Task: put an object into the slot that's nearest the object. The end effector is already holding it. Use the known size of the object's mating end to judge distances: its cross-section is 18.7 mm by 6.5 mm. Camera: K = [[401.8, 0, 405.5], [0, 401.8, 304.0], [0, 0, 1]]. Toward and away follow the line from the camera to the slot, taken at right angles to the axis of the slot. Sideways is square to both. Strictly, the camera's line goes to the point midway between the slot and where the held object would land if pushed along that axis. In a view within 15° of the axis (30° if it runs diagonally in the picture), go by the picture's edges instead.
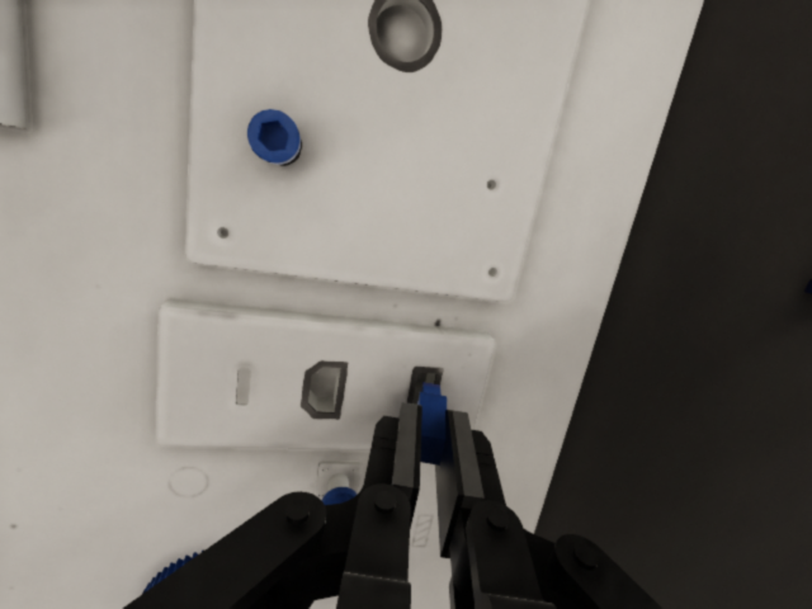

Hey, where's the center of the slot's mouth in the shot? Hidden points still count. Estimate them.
[423, 395]
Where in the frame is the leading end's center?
[427, 405]
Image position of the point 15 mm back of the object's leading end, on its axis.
[428, 429]
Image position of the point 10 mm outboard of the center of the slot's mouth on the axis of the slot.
[429, 409]
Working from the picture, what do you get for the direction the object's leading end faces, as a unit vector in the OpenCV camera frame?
[0.02, -0.30, 0.96]
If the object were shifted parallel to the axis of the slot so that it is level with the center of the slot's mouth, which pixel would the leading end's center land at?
[424, 400]
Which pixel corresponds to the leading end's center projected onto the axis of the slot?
[425, 401]
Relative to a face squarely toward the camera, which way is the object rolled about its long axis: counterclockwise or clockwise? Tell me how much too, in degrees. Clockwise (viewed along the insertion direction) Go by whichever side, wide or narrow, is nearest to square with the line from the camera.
13 degrees clockwise
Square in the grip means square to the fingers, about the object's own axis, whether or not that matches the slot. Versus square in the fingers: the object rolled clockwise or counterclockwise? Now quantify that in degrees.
0 degrees
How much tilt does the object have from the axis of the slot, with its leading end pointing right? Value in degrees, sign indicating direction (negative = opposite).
12
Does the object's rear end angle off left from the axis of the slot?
yes
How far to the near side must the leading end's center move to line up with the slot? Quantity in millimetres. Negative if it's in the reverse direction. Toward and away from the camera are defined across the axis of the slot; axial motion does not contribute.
2
